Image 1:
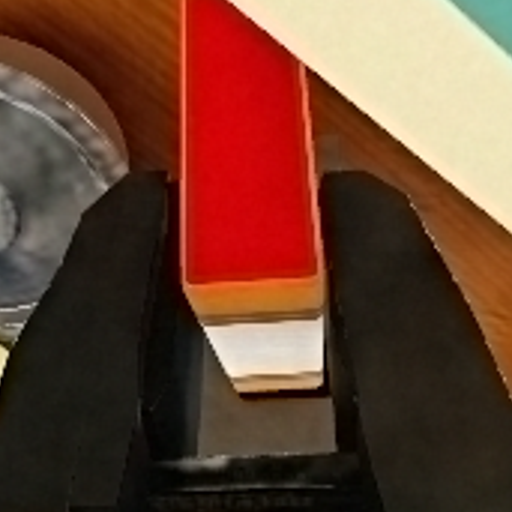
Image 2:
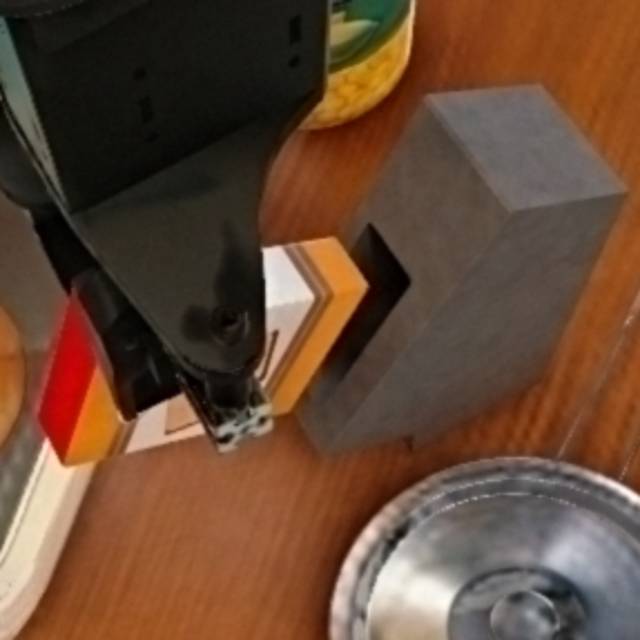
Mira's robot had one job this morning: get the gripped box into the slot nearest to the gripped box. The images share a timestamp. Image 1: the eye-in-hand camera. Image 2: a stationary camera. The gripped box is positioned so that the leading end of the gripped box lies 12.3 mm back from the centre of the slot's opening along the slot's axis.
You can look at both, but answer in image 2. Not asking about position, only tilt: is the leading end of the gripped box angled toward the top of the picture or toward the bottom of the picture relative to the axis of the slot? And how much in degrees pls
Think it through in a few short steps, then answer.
Leading end at (313, 329)
50 mm back along its center line: (150, 364)
If it were straight, that would be at (151, 363)
The difference has a component of 0.7 px toward the bottom of the picture
At about 4.23 px/mm, that's 0.7 / 4.23 = 0.2 mm
Its back end leans asin(0.2 / 50) = 0° that way
=> 0°
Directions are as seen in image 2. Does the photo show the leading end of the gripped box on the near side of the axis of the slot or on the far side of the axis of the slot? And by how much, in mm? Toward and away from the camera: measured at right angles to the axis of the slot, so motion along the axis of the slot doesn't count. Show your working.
Image 2: leading end at (313, 329), slot at (343, 322)
Image 1: leading end at (272, 272), slot at (281, 279)
Let g be the gap along the axis, d the offset away from image 2's camera, and s the offset downward in image 2
s ≈ 0.2 mm
In image 2 it looks 7.7 mm out along the axis: 0.76 g + 0.65 d = 7.7
In image 1 it looks -1.8 mm across the axis (right is positive): 0.66 d - 0.75 s = -1.8
Solving: g = 12.3 mm, d = -2.5 mm
=> 2.5 mm to the near side
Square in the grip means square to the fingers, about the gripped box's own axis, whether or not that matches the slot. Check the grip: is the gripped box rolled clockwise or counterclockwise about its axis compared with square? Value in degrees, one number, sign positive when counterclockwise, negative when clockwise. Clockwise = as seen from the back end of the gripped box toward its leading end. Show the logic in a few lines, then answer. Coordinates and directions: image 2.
Across its leading end, its midline runs from (297, 304) to (330, 354)
Square in the fingers, that would run from (297, 304) to (329, 355)
So it's rolled about 1° counterclockwise
=> 1
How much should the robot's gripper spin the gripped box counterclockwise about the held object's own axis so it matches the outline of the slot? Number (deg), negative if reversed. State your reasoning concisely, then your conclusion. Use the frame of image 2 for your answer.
Across its leading end, its midline runs from (297, 304) to (330, 354)
Matched to the slot, that would run from (297, 304) to (329, 355)
So it's rolled about 1° counterclockwise
=> -1
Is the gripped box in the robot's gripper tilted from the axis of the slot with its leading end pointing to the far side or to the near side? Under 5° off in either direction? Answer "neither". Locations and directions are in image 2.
neither
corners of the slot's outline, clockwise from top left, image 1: (234, 178), (319, 174), (336, 396), (238, 400)
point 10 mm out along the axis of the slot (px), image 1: (279, 266)
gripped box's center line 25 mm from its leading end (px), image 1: (265, 232)
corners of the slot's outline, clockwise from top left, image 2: (369, 220), (412, 281), (320, 410), (285, 355)
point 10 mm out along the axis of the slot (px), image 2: (314, 328)
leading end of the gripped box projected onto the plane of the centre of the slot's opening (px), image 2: (349, 321)
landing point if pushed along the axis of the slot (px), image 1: (275, 288)
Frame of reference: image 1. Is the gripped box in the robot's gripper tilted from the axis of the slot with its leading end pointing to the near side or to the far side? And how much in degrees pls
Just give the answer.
1° to the near side
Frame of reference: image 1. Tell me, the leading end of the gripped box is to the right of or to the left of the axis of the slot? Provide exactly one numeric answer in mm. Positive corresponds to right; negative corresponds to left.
-1.8
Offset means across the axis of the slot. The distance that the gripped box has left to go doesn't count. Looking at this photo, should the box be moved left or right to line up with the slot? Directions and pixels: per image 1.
It should be moved right.
